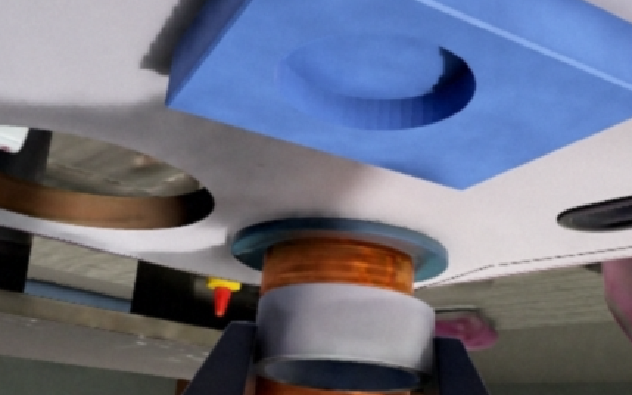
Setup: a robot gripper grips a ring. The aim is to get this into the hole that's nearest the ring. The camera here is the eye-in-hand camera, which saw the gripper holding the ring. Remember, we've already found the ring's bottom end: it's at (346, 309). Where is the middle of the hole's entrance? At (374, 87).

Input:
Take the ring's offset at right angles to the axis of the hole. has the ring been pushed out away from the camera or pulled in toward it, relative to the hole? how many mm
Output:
pushed out away from the camera, 12 mm
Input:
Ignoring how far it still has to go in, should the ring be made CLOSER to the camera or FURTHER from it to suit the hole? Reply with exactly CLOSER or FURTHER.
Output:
CLOSER
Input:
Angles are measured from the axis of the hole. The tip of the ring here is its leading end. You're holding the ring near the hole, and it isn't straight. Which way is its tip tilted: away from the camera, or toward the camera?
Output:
away
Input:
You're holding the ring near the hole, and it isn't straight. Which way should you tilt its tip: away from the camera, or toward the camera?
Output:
toward
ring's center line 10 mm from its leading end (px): (341, 375)
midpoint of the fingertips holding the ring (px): (357, 339)
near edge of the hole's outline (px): (378, 32)
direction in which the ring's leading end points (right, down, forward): [0.07, -0.90, 0.44]
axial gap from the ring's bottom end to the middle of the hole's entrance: 33 mm
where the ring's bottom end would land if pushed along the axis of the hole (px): (359, 119)
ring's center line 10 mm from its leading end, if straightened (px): (341, 375)
